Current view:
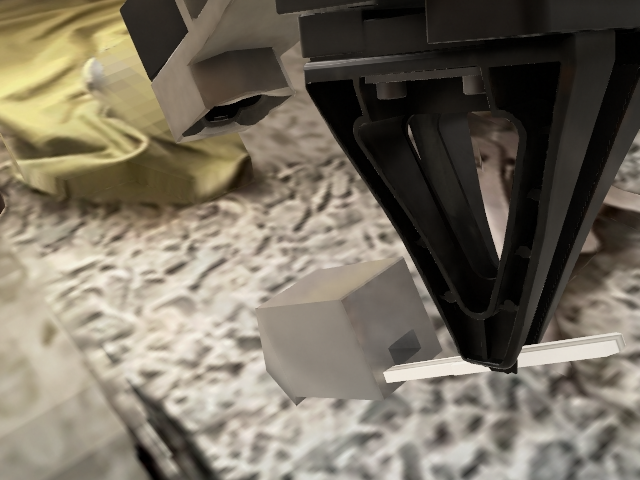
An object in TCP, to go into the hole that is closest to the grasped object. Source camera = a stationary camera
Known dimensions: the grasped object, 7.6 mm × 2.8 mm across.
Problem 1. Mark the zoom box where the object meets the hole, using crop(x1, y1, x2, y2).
crop(300, 280, 500, 480)
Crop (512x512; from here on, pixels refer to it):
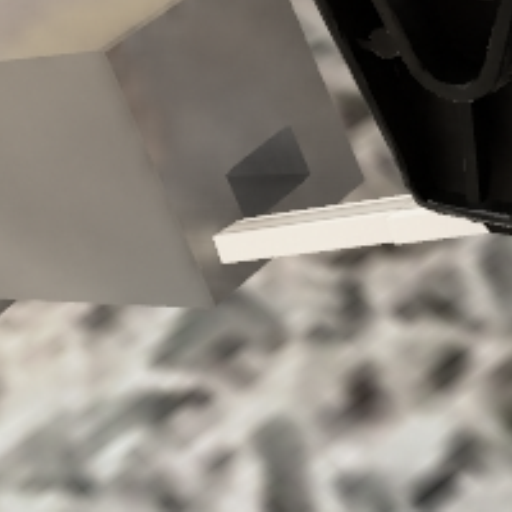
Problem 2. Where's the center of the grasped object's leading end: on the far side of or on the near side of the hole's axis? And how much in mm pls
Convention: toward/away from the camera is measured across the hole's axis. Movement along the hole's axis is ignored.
near side, 8.0 mm
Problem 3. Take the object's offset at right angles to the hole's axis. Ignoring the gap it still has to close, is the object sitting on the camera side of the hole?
Yes
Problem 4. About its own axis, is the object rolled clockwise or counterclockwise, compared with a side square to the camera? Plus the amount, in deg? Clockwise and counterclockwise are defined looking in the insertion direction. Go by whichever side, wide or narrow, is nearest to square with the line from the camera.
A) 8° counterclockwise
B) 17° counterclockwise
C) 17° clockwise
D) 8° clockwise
B
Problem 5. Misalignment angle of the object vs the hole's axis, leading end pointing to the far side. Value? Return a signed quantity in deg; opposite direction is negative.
-5
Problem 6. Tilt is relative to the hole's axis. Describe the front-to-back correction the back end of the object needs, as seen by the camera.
Leaning toward the camera
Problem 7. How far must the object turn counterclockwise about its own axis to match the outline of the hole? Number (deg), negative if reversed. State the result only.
8
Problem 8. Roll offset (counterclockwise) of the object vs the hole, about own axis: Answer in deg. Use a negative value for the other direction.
-8
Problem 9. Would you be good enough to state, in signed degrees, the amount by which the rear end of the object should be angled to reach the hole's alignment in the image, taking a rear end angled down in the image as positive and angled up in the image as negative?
+6°
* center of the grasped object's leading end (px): (229,241)
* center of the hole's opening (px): (268,174)
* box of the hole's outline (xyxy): [224, 123, 311, 227]
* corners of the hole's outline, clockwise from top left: (224,173), (289,123), (311,175), (248,227)
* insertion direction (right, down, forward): [-0.62, 0.13, 0.78]
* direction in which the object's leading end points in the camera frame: [-0.67, 0.22, 0.70]
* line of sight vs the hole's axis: 44°
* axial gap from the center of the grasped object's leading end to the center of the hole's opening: 1.9 mm
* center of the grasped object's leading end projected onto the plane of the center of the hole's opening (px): (216,241)
